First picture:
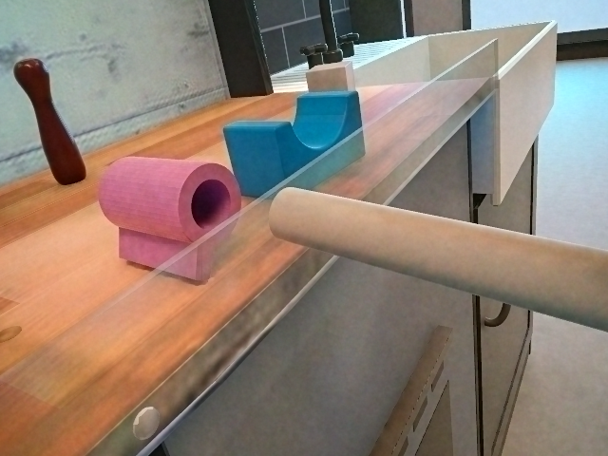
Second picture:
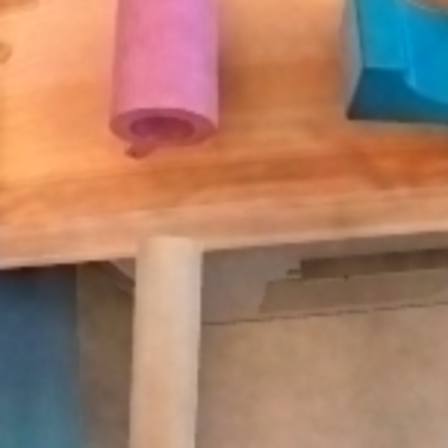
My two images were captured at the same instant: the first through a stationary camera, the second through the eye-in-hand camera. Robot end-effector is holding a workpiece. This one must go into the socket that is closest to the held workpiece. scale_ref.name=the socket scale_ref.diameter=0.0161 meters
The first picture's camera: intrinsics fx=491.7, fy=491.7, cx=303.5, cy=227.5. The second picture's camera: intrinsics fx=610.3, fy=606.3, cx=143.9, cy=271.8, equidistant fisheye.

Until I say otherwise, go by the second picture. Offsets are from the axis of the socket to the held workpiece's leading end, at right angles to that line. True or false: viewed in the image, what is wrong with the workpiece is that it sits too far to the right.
True
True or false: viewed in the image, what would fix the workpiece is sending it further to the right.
False
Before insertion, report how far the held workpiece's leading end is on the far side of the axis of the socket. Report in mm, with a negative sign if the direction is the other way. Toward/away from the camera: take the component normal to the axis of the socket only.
0.3
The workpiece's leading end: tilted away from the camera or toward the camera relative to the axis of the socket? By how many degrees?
toward, 4.4°
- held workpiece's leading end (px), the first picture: (285, 213)
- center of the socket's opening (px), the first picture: (211, 204)
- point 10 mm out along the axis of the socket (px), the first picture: (234, 208)
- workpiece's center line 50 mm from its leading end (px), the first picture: (459, 255)
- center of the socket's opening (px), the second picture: (162, 129)
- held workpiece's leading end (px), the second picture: (169, 239)
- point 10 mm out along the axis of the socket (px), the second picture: (161, 167)
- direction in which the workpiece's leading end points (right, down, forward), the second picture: [0.04, -1.00, 0.08]
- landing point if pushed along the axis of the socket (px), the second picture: (173, 130)
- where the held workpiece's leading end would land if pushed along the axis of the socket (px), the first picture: (218, 203)
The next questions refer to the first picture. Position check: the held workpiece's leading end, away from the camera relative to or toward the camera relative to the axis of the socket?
away
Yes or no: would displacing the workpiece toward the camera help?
Yes
